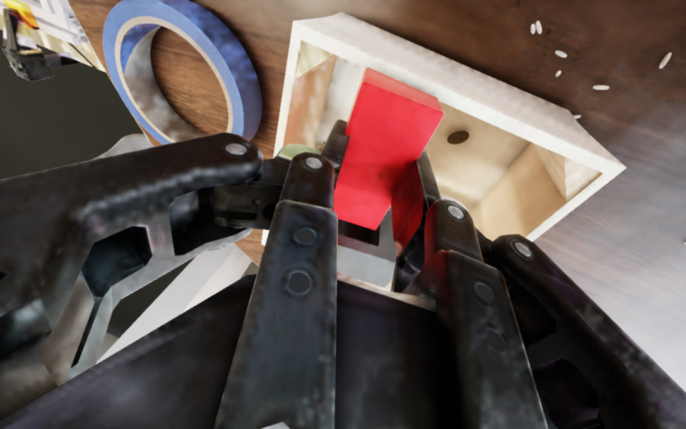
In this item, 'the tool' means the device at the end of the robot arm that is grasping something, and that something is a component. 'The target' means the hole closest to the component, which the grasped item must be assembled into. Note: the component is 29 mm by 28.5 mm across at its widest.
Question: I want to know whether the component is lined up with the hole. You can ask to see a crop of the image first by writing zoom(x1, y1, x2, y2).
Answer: zoom(240, 60, 470, 290)
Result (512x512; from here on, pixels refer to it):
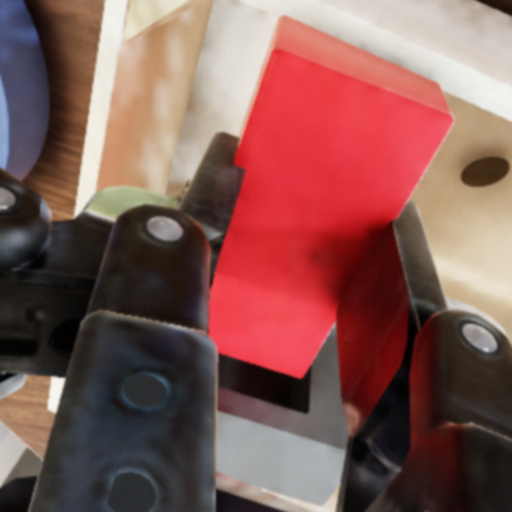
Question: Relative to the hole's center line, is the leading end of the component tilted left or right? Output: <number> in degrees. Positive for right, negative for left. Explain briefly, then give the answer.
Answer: Leading end at (245, 318)
50 mm back along its center line: (338, 110)
If it were straight, that would be at (333, 109)
The difference has a component of 4.4 px right
At about 5.82 px/mm, that's 4.4 / 5.82 = 0.8 mm
Its back end leans asin(0.8 / 50) = 1° that way, so its leading end points left
Answer: -1
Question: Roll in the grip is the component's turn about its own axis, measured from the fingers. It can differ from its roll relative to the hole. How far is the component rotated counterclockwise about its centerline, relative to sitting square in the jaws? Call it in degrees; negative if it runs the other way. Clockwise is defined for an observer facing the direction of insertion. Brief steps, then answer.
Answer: Across its leading end, its midline runs from (184, 298) to (304, 337)
Square in the fingers, that would run from (185, 297) to (304, 338)
So it's rolled about 1° counterclockwise
Answer: 1
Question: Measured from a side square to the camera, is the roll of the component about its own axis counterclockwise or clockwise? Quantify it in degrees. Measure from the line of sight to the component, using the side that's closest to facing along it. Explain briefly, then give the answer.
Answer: Across its leading end, its midline runs from (184, 298) to (304, 337)
Square to the camera, that would run from (187, 292) to (303, 344)
So it's rolled about 10° counterclockwise
Answer: counterclockwise, 10°
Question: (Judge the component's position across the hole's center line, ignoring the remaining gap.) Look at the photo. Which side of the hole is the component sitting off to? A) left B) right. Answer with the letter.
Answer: A
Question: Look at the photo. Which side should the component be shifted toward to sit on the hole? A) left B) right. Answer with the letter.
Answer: B
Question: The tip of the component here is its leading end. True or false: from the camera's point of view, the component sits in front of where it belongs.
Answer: False
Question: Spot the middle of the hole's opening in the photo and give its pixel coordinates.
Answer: (248, 345)
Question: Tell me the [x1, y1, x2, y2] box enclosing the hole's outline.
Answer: [170, 285, 313, 415]
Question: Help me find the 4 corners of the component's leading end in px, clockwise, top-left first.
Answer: (194, 263), (305, 300), (302, 381), (172, 340)
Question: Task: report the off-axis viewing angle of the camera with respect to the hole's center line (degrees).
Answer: 49°
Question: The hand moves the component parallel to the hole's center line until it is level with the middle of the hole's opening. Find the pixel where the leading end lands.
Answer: (240, 329)
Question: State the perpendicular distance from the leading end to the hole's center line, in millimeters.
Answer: 5.0 mm
